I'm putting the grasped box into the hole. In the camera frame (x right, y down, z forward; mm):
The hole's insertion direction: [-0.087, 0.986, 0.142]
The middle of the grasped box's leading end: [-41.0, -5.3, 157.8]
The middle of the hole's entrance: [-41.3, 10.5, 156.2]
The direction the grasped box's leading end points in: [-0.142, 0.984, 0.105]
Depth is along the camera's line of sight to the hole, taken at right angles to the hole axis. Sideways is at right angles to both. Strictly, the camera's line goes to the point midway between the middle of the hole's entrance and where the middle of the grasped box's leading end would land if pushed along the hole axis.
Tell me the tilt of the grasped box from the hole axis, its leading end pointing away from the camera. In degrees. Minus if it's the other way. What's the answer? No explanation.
-1

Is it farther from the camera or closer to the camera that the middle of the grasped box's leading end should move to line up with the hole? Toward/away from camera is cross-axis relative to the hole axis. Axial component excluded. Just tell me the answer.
Closer

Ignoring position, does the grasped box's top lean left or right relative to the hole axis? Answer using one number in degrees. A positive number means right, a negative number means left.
+4
